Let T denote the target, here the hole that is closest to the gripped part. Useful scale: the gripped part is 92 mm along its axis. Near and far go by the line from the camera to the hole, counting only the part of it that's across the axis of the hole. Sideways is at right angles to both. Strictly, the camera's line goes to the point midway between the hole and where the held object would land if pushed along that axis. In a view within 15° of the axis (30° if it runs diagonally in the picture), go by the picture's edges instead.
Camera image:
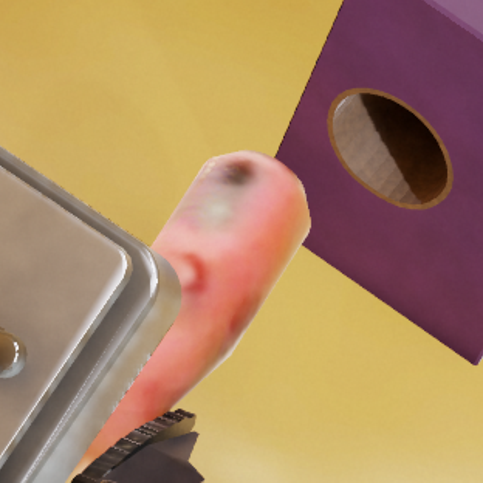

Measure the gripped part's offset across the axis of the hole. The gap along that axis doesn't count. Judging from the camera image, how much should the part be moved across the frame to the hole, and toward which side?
13 mm toward the right
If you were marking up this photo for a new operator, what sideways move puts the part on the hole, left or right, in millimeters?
Right, 13 mm
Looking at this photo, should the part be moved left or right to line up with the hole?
It should be moved right.
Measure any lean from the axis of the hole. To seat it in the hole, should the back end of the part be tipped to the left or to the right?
left
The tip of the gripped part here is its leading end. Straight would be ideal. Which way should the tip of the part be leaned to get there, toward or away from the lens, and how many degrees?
Away from the lens, 7°
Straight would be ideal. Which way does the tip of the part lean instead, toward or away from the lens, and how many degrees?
Toward the lens, 7°
